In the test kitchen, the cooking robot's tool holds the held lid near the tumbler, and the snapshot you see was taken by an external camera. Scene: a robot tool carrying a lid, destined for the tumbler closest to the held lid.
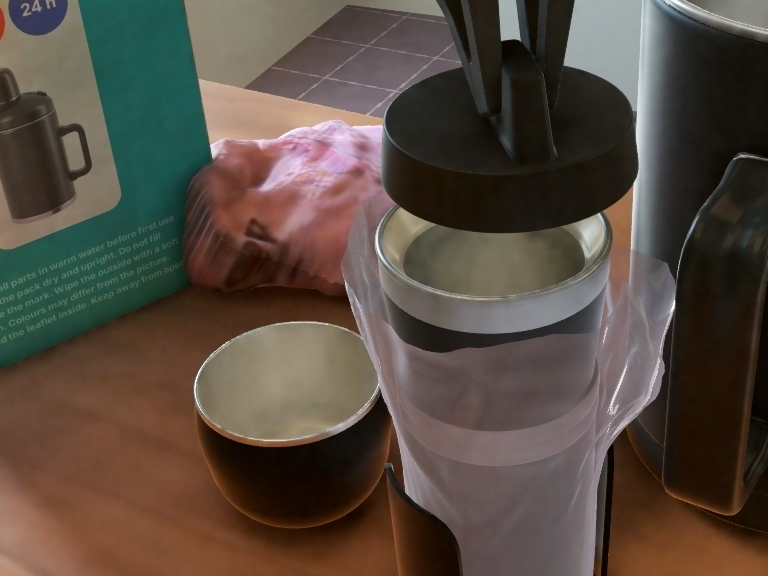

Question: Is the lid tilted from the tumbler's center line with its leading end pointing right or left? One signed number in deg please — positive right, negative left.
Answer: 0

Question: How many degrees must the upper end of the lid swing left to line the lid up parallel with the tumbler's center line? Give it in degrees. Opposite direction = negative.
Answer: 0

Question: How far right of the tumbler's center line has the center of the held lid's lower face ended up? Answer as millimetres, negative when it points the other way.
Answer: 5

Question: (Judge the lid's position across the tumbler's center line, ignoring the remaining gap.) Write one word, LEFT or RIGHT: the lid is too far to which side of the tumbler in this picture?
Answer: RIGHT

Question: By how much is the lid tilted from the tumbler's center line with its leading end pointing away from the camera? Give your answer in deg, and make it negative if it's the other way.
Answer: 0

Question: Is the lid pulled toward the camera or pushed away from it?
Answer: pushed

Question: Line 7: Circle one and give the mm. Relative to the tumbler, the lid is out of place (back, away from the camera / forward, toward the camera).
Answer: Back, away from the camera, 8 mm

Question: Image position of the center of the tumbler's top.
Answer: (492, 231)

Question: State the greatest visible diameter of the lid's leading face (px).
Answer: 258 px

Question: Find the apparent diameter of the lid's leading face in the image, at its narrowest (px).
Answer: 126 px

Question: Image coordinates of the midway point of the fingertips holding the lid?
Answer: (517, 113)

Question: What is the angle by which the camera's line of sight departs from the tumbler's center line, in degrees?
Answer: 58 degrees

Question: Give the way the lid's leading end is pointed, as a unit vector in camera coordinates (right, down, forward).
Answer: [0.08, 0.82, 0.56]

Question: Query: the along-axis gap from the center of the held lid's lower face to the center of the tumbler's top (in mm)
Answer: 17 mm

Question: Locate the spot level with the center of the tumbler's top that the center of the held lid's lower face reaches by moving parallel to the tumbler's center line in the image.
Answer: (509, 216)

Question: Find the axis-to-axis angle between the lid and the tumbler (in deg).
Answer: 0 degrees
